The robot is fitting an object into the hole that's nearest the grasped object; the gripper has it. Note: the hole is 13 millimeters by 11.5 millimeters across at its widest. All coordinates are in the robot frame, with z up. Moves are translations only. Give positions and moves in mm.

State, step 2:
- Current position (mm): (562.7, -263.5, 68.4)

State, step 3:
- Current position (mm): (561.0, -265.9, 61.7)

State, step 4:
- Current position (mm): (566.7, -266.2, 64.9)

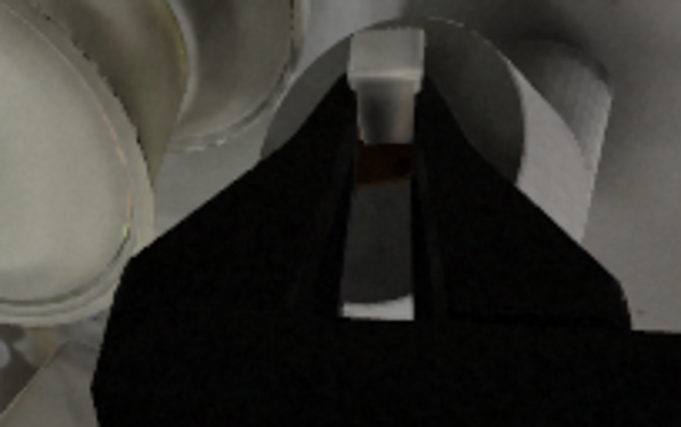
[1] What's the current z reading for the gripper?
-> 64.9

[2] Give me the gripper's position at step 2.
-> (562.7, -263.5, 68.4)
